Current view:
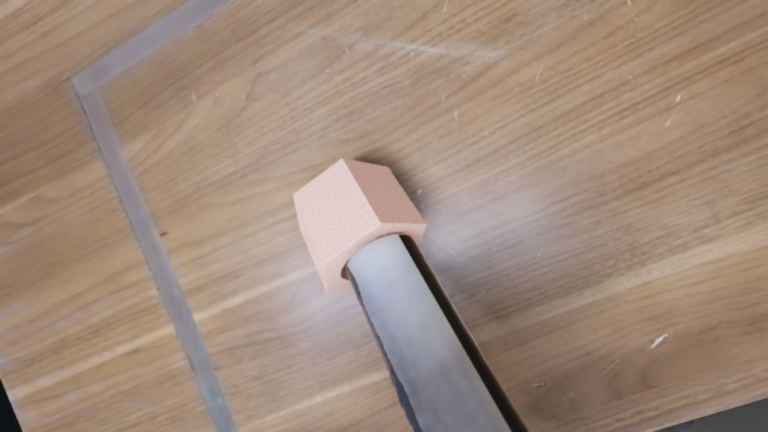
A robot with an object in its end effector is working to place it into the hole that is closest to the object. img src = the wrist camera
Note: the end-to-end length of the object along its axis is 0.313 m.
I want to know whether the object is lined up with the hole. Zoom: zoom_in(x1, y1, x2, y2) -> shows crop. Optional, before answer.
zoom_in(290, 120, 590, 420)
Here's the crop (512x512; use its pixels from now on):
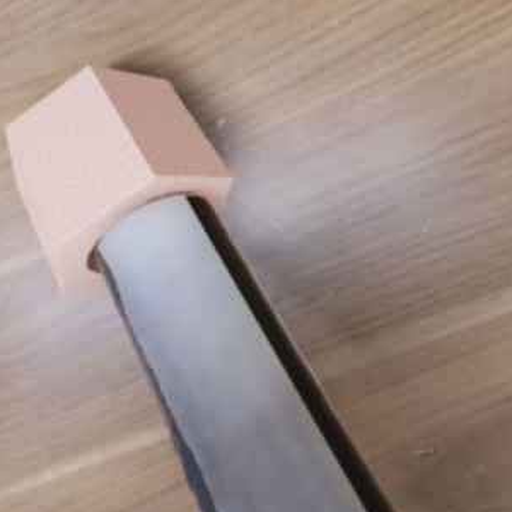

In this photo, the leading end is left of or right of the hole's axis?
right

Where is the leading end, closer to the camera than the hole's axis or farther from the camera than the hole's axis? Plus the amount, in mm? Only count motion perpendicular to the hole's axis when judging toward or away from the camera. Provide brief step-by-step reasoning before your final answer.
Leading end at [153, 230], hole at [146, 238]
Gap along the axis ≈ 1.7 mm
Pushed straight in, it lands at [151, 226]
Its miss has a component of 7.9 px closer to the camera
Scale that way ≈ 1.13 px/mm
Offset = 7.9 / 1.13 = 7.0 mm
Final answer: 7.0 mm closer

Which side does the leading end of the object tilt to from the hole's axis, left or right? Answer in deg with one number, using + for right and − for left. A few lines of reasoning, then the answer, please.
Leading end at [153, 230]
50 mm back along its center line: [218, 356]
If it were straight, that would be at [222, 354]
The difference has a component of 4.2 px left
At about 3.12 px/mm, that's 4.2 / 3.12 = 1.3 mm
Its tail end leans asin(1.3 / 50) = 1° that way, so its leading end points right
Final answer: 1

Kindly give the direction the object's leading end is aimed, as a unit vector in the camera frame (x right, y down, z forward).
[-0.42, -0.75, 0.51]
